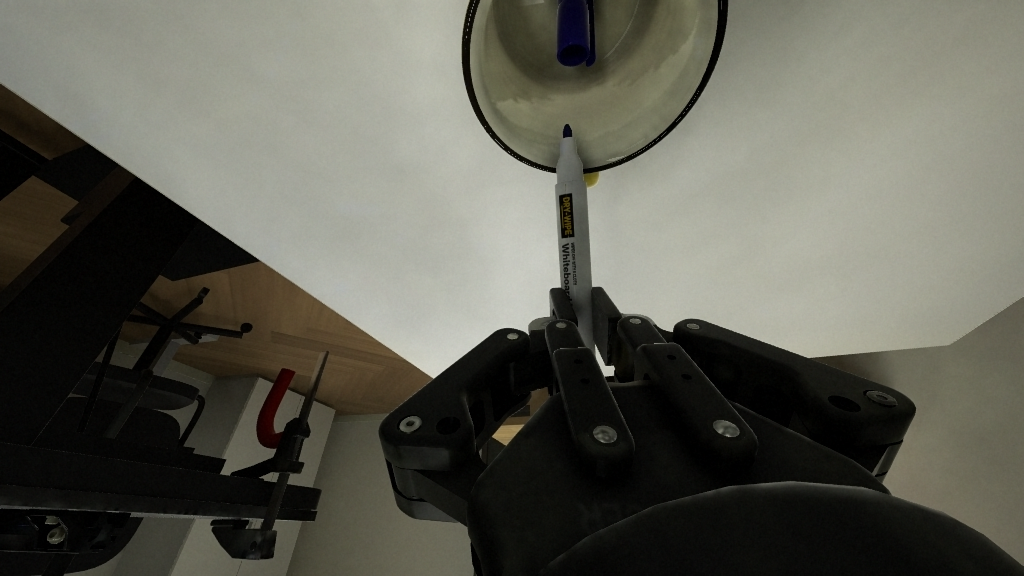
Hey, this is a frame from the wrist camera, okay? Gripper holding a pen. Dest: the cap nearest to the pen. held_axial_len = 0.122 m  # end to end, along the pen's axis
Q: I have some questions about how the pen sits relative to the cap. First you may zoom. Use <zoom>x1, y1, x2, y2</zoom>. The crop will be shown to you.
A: <zoom>500, 0, 680, 180</zoom>
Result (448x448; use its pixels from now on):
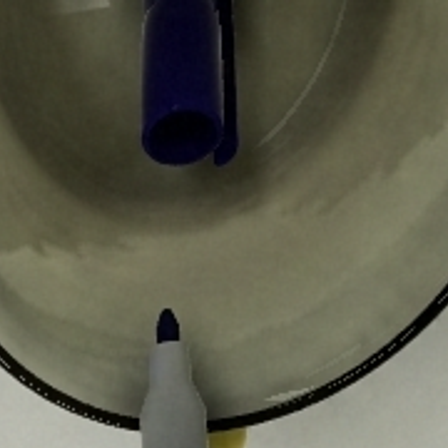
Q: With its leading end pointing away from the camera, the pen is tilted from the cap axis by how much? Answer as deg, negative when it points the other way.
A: -8
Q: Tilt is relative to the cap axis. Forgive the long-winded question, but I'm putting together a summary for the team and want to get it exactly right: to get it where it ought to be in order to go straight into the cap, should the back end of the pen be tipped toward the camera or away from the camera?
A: Toward
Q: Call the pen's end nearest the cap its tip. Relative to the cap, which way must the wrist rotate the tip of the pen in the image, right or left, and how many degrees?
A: Right, 3 degrees
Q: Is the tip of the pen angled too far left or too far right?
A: Too far left
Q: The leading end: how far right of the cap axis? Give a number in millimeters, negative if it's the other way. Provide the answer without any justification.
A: -3.3
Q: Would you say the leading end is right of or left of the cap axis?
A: left
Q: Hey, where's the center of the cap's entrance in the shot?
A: (182, 137)
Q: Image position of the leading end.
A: (166, 308)
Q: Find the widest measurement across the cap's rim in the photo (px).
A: 71 px
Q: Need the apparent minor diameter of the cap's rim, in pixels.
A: 50 px
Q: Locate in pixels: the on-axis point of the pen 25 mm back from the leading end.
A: (174, 441)
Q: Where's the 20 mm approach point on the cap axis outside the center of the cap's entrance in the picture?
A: (183, 234)
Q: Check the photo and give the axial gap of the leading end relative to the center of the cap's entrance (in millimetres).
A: 34.6 mm
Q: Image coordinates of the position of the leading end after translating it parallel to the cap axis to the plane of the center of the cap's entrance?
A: (164, 138)
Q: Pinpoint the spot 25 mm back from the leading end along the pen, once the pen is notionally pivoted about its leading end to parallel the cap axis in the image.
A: (167, 435)
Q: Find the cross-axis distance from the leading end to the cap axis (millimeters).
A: 3.3 mm
